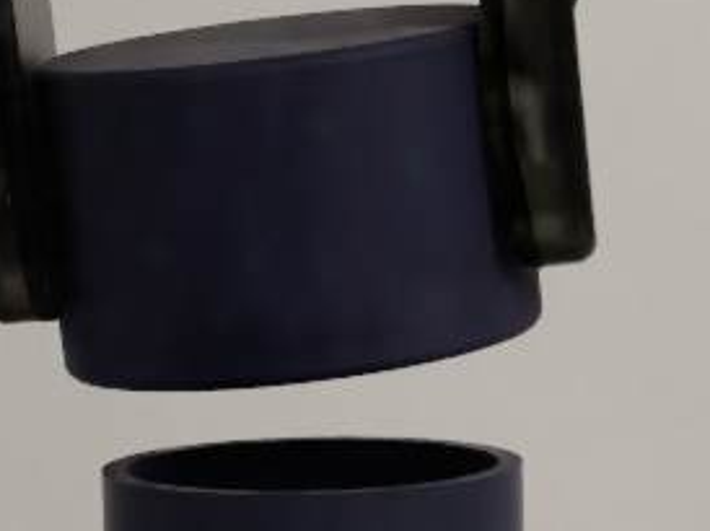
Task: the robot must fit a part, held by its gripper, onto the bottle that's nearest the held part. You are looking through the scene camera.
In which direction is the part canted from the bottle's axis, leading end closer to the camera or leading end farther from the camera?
farther
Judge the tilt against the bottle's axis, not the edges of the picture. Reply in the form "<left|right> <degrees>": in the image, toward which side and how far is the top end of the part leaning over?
left 5
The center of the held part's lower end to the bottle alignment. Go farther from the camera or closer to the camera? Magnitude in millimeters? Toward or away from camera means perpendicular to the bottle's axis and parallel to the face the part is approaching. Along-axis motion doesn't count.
10 mm closer
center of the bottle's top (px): (311, 463)
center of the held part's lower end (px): (304, 347)
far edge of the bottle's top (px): (311, 436)
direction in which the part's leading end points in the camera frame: [0.12, 0.97, 0.22]
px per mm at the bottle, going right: 11.6
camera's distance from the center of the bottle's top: 41.0 cm
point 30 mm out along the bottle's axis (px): (303, 114)
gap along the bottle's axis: 9 mm
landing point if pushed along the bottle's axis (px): (306, 448)
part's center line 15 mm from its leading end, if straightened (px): (300, 176)
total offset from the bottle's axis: 10 mm
